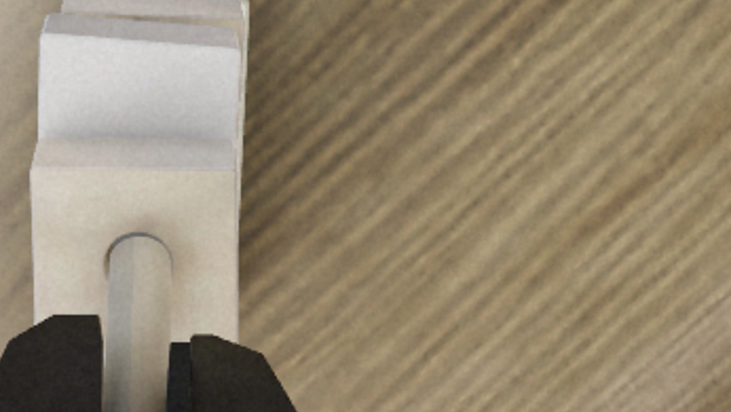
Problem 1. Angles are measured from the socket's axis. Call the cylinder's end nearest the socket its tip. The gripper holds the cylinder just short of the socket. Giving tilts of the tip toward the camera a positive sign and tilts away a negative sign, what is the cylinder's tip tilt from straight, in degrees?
+15°
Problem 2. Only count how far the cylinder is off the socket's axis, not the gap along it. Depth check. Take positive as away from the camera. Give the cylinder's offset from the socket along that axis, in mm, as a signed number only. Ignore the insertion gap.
-1.6
